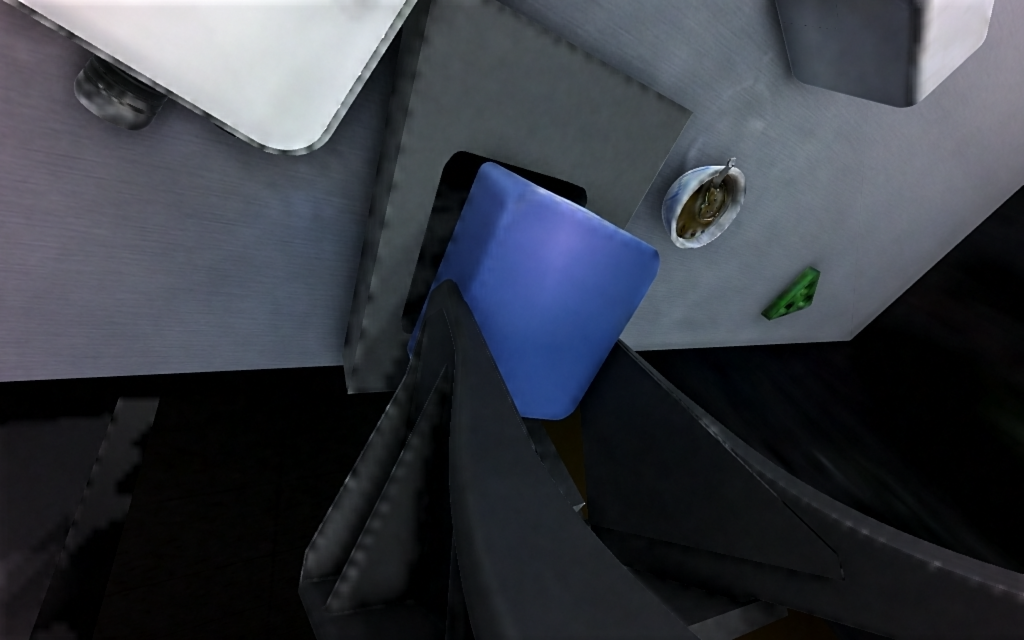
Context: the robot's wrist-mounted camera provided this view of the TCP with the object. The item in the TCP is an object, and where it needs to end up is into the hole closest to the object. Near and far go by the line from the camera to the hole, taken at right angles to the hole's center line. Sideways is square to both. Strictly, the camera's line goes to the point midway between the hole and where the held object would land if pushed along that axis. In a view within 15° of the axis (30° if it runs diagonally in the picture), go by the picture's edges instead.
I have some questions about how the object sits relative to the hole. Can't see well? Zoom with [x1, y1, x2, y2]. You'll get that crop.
[250, 80, 660, 490]
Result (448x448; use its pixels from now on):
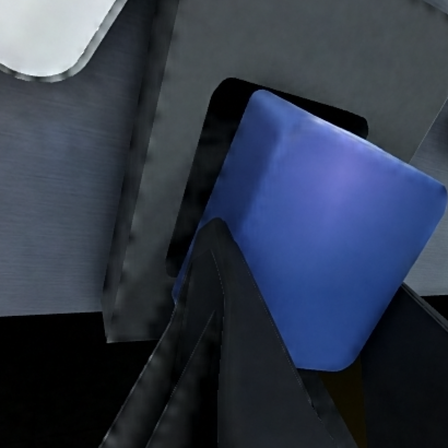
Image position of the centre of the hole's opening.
x=265, y=200
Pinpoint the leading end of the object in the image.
x=281, y=223
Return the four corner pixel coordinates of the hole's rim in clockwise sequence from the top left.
x=218, y=71, x=376, y=119, x=294, y=279, x=160, y=277
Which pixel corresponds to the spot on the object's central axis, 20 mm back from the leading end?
x=305, y=249
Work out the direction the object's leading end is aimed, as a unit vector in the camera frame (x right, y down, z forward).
[-0.39, -0.47, 0.79]
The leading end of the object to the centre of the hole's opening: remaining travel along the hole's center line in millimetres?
11 mm
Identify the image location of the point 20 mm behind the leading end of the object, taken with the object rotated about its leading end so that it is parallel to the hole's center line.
x=305, y=259
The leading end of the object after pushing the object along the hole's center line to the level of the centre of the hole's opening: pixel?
x=269, y=206
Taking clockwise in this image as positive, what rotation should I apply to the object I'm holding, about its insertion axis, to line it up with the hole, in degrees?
-9°
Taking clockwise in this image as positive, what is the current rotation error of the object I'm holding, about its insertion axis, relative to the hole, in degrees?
+9°
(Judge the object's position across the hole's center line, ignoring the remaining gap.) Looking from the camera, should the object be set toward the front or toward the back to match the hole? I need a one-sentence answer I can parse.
It should be set toward the front.
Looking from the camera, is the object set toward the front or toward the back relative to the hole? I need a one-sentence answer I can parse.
It is set toward the back.
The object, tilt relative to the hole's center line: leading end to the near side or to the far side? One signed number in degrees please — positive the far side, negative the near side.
11
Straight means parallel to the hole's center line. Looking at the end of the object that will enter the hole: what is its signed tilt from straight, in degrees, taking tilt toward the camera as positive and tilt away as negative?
-11°
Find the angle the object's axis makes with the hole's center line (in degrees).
12
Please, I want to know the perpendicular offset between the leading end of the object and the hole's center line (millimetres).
3
